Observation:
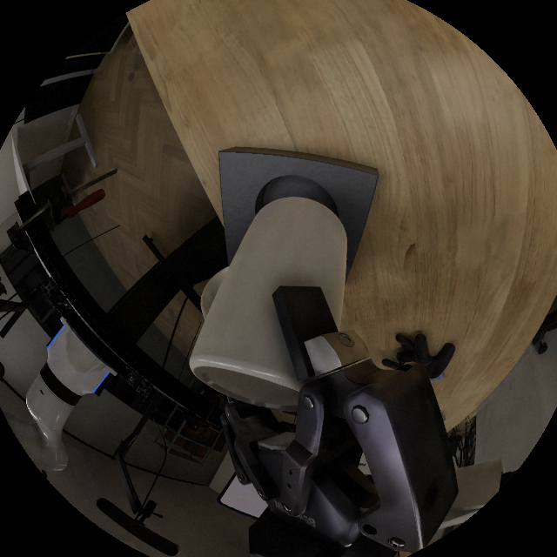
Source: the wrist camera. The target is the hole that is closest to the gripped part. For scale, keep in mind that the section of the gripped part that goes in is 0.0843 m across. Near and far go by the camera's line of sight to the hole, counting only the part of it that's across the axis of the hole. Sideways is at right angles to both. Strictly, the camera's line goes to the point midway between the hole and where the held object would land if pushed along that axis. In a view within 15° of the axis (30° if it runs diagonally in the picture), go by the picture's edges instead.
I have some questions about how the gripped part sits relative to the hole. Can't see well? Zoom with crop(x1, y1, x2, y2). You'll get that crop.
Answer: crop(90, 80, 400, 390)
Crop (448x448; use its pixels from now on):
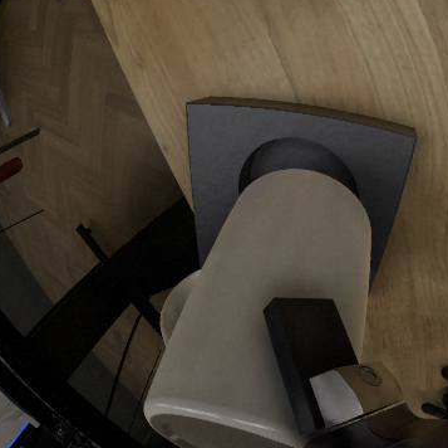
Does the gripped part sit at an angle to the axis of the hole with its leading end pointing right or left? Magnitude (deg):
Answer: Left, 9 degrees
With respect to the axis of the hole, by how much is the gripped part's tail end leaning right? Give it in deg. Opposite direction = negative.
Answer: 9
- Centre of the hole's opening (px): [295, 199]
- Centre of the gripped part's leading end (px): [300, 233]
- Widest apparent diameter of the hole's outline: 127 px
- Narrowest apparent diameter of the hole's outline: 108 px
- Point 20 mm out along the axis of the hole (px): [286, 211]
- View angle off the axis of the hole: 30 degrees
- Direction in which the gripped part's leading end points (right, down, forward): [0.22, -0.68, 0.70]
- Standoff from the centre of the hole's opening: 32 mm
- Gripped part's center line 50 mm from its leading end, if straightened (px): [268, 285]
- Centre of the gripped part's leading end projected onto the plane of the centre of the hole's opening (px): [314, 210]
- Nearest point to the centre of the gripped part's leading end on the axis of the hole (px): [279, 220]
